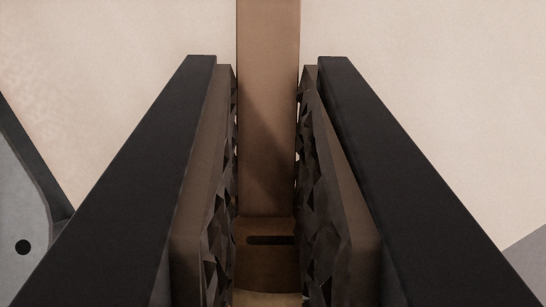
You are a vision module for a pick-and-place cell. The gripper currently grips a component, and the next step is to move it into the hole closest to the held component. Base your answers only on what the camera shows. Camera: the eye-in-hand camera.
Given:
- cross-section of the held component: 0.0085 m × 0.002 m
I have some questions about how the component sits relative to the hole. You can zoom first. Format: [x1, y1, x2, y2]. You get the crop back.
[110, 10, 380, 280]
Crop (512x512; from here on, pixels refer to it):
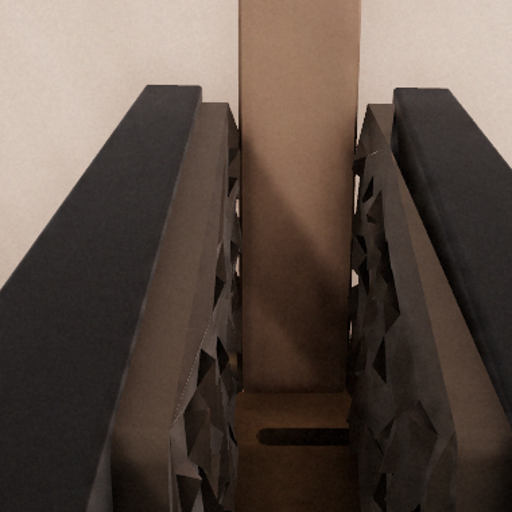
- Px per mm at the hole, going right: 12.9

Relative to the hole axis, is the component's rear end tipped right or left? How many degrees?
Left, 0.2°

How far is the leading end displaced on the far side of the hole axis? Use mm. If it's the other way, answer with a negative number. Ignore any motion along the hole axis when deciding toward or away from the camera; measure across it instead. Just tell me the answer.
2.0

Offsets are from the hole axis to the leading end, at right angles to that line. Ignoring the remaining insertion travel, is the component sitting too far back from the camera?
Yes.

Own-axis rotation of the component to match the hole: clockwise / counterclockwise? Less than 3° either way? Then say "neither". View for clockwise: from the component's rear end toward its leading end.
neither
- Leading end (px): (293, 391)
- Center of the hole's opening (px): (315, 436)
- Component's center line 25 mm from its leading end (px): (298, 71)

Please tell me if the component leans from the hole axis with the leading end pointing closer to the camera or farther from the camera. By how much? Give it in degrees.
Closer, 1.2°

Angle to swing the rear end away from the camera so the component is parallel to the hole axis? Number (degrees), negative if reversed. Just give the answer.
-1.2
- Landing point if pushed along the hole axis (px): (293, 423)
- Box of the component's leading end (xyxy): [239, 386, 347, 398]
